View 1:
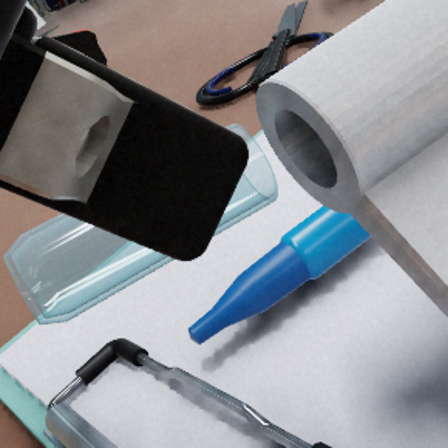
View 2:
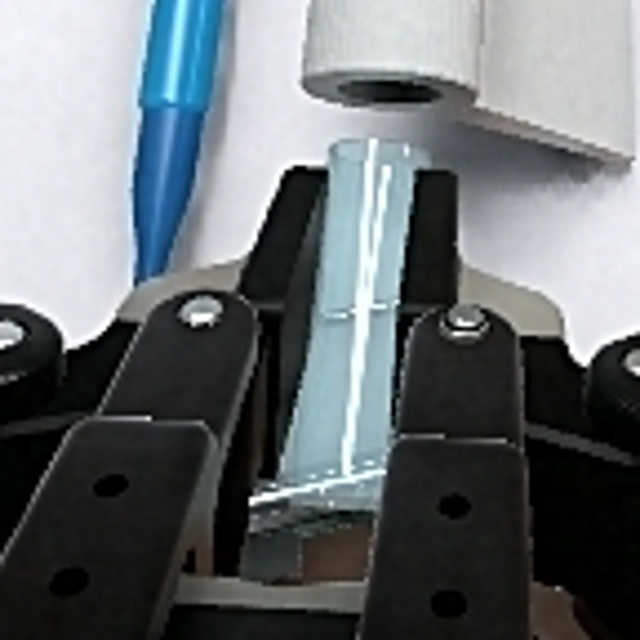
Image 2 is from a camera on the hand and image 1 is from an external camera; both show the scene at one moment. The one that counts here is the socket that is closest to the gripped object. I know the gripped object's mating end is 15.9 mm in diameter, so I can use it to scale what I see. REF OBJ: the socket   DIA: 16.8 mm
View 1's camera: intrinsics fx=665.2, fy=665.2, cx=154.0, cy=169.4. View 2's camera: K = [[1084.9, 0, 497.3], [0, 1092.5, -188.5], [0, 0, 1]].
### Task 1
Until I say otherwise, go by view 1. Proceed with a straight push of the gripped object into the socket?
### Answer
Not yet. Swing the gripped object's tail end 5° down in the image, pivoting on its leading end. Move the gripped object 3 mm down in the image and 1 mm farther from the camera. Then push it straight in.
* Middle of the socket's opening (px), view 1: (304, 149)
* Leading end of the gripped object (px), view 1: (252, 163)
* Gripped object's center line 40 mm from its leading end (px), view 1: (49, 275)
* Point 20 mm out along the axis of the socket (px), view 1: (215, 210)
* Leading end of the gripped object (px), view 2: (380, 153)
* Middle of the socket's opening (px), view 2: (389, 92)
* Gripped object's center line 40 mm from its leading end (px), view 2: (345, 462)
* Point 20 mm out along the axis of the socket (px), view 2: (378, 227)
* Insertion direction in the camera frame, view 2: [0.04, -0.89, 0.46]
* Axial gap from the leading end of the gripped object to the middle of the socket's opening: 10 mm
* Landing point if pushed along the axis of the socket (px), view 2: (385, 87)
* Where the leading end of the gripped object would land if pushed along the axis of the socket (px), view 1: (295, 133)
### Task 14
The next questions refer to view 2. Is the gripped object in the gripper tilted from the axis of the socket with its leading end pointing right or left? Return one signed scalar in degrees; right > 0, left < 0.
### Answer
2
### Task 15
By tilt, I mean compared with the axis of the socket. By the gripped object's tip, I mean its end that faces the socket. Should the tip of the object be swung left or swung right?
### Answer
It should be swung left.
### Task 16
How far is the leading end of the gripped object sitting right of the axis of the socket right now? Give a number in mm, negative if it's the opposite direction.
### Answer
-1
